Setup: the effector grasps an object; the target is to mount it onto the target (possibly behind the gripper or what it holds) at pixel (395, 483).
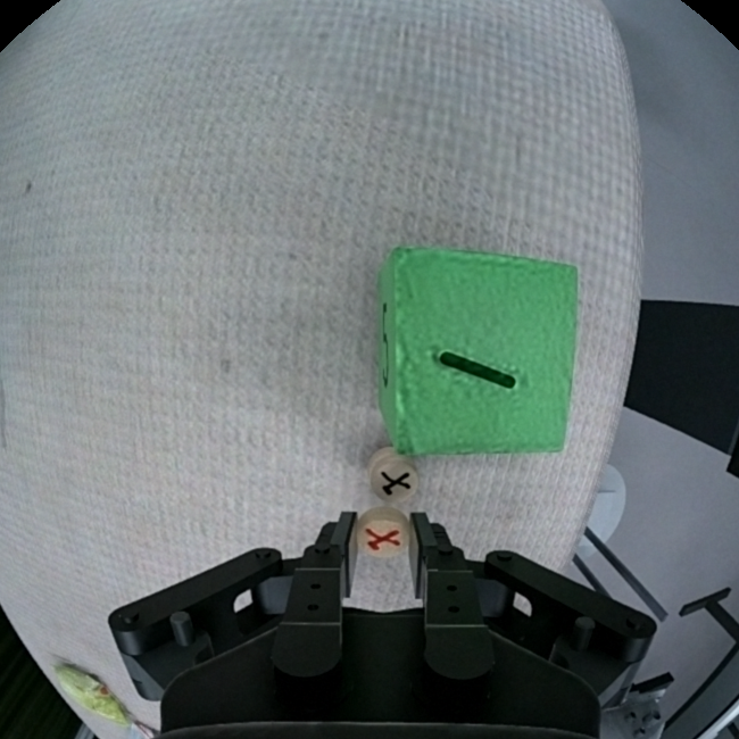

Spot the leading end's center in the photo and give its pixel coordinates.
[383, 525]
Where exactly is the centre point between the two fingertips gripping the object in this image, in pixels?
[383, 538]
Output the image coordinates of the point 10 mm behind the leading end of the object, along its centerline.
[383, 540]
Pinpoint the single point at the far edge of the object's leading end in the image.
[387, 543]
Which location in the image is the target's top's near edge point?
[392, 462]
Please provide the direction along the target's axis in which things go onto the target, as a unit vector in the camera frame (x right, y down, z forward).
[-0.04, -0.29, 0.96]
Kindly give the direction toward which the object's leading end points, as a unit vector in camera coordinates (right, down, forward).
[0.04, -0.42, 0.91]
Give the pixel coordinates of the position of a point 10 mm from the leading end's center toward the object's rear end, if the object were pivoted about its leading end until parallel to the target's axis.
[385, 537]
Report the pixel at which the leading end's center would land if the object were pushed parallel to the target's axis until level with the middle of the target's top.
[380, 502]
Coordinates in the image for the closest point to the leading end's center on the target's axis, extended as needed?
[400, 504]
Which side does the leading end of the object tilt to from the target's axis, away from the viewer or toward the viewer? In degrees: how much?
7 deg toward
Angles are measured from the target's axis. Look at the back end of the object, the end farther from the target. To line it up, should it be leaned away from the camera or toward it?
Toward it
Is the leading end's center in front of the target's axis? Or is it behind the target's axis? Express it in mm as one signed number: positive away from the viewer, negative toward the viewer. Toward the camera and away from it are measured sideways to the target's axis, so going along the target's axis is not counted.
9.1
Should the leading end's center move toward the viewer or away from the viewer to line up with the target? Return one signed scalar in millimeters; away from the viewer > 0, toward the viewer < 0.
-9.1
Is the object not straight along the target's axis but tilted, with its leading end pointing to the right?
yes
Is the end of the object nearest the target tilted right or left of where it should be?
right
